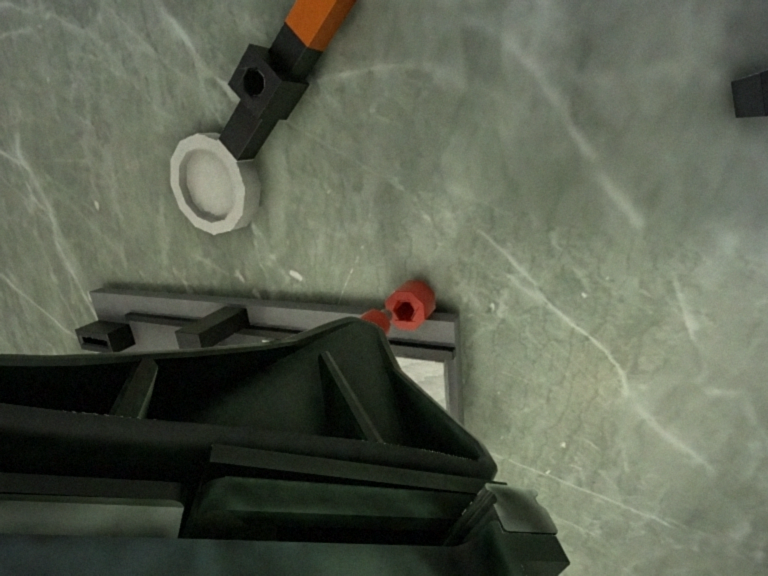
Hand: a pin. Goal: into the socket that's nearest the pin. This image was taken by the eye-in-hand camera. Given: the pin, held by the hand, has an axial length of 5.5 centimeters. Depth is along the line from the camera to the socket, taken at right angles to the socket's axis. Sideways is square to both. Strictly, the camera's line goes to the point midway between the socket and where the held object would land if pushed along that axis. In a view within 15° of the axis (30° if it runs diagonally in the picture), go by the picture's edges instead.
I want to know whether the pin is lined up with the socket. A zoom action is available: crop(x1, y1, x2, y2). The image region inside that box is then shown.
crop(330, 260, 430, 360)
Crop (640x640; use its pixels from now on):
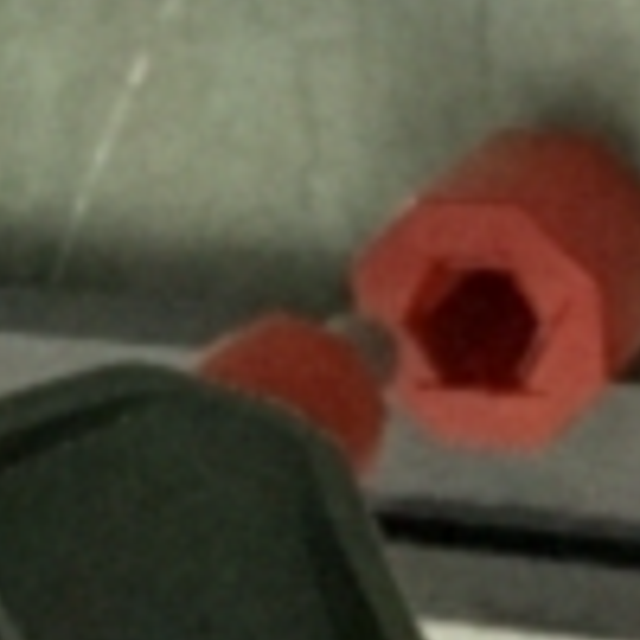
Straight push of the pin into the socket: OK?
No. Swing the pin's tail end 4° further from the camera, pivoting on its leading end. Move the pin 3.9 mm toward the bottom of the picture and 3.4 mm nearer to the camera. Then guide it straight in.
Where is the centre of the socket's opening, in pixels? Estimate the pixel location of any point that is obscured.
(477, 326)
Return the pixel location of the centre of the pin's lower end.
(374, 343)
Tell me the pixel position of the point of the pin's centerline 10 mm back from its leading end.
(315, 393)
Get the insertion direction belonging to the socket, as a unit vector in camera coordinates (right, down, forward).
[0.41, -0.33, 0.85]
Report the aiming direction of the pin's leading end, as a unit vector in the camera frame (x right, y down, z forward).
[0.39, -0.26, 0.88]
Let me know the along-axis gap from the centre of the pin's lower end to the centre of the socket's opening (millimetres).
5.3 mm
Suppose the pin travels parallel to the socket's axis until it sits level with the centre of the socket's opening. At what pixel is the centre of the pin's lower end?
(406, 314)
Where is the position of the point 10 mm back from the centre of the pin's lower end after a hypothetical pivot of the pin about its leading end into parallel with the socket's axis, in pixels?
(310, 403)
